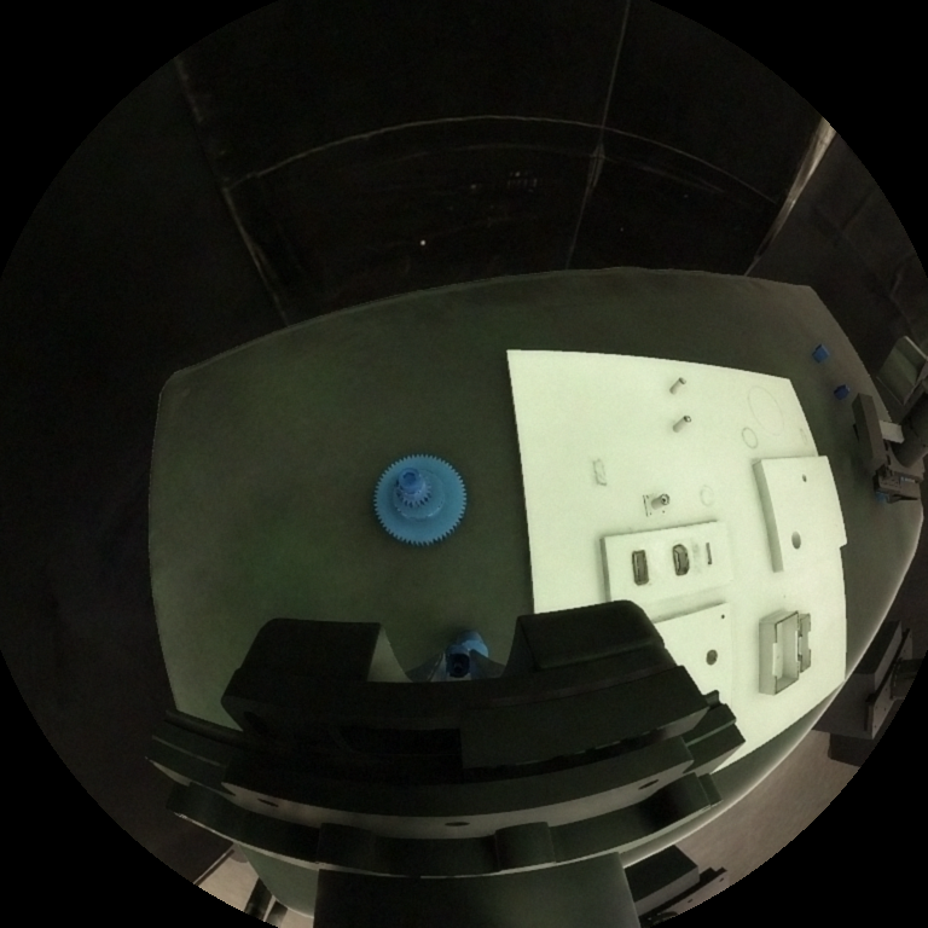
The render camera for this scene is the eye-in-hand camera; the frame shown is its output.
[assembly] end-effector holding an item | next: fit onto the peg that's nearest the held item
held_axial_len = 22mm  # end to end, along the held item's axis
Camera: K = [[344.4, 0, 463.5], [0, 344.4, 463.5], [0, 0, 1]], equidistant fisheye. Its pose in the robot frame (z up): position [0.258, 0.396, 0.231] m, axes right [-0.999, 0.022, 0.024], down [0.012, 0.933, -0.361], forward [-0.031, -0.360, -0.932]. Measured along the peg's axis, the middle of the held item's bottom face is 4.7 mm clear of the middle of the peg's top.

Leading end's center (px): (457, 657)
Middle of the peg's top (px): (472, 654)
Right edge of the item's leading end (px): (471, 657)
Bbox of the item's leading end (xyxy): [442, 643, 471, 670]
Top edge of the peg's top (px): (472, 639)
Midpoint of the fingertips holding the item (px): (456, 657)
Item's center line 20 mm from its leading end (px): (457, 668)
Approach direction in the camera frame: [-0.02, 0.36, 0.93]
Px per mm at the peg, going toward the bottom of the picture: 1.8
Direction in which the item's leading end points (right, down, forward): [-0.03, 0.28, 0.96]
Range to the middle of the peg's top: 18.4 cm
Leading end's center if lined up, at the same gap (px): (472, 656)
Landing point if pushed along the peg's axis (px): (457, 655)
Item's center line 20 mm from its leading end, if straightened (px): (457, 665)

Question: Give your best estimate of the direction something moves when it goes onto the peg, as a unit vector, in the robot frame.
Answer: [0.00, 0.00, -1.00]

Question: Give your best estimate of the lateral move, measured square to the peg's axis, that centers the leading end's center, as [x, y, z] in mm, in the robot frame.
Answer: [-7.7, -0.3, 0.0]

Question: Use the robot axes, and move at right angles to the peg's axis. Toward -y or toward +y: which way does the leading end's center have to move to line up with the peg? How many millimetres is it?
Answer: -y, 0.3 mm

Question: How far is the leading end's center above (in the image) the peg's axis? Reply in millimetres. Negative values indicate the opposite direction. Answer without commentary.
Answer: -0.5

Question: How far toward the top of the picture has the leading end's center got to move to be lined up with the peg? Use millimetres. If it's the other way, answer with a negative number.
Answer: 0.5

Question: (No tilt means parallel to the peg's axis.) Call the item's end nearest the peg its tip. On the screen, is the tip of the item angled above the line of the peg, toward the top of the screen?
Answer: Yes

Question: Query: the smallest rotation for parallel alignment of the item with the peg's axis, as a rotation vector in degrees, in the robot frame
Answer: [5, 0, 0]
